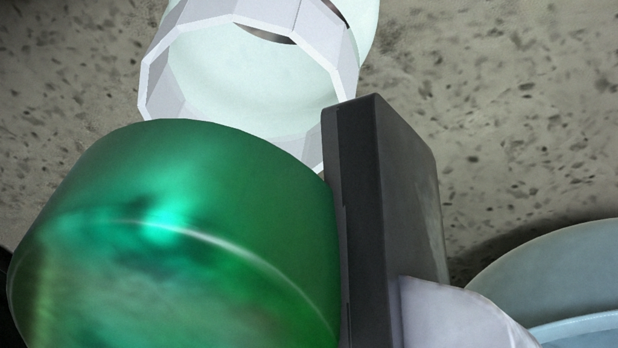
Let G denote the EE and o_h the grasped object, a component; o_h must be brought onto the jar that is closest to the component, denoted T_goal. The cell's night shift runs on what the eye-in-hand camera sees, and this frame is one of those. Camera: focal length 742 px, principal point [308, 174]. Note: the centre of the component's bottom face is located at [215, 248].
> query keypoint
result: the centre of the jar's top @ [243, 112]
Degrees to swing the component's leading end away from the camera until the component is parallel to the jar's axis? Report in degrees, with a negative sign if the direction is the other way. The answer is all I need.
-2
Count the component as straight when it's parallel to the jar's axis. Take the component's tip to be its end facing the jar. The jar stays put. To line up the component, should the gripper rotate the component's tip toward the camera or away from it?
Rotate the tip 2° toward the camera.
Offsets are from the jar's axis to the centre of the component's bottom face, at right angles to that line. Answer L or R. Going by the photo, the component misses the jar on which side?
R
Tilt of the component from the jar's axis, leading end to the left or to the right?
right
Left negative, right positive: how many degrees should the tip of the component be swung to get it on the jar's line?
-6°
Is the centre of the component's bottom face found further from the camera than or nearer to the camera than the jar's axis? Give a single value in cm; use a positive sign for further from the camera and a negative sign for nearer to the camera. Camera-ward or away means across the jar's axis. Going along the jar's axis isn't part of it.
-0.16
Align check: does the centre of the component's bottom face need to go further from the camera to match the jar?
yes
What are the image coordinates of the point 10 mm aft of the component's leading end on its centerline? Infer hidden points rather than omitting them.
[189, 303]
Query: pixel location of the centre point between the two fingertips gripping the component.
[246, 165]
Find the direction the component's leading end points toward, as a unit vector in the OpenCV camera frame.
[0.21, -0.60, 0.77]
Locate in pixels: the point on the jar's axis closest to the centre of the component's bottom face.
[198, 251]
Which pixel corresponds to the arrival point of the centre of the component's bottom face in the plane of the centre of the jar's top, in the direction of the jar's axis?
[256, 108]
